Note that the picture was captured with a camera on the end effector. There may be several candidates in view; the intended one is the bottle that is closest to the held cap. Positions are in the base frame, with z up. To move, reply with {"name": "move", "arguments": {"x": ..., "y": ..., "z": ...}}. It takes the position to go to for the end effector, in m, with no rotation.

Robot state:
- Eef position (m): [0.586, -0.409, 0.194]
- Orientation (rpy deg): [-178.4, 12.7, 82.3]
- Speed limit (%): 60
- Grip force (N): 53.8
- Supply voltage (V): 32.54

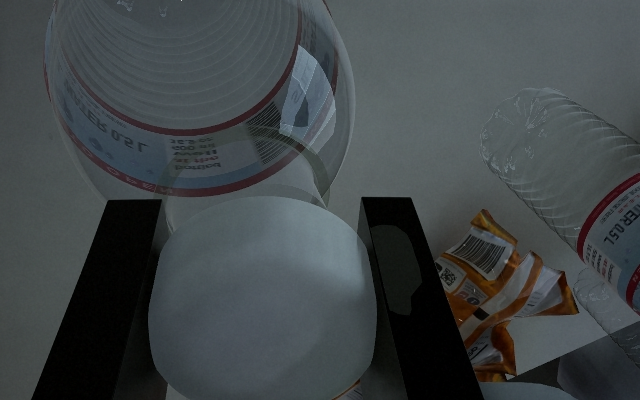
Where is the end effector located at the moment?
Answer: [0.586, -0.409, 0.194]
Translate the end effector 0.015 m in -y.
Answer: {"name": "move", "arguments": {"x": 0.586, "y": -0.424, "z": 0.194}}
